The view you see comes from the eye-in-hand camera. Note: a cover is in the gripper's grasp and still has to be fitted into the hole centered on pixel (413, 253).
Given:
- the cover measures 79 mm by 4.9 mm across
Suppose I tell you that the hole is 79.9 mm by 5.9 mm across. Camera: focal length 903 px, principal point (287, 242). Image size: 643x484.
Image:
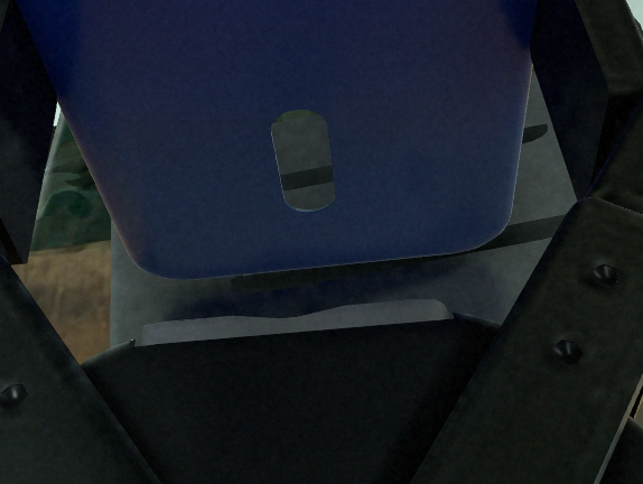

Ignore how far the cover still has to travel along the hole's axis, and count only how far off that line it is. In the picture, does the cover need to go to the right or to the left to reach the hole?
It needs to go to the right.
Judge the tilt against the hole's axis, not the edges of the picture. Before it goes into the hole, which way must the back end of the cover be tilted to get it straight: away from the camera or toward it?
The back end must be tilted 8.1° away from the camera.
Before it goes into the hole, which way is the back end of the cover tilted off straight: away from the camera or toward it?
The back end is tilted 8.1° toward the camera.
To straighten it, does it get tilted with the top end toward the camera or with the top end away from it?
Top away
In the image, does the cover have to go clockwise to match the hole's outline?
No.
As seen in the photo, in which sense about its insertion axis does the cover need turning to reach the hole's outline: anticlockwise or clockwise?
anticlockwise
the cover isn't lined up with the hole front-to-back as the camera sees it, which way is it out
forward, toward the camera
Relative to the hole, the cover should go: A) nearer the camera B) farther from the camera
B
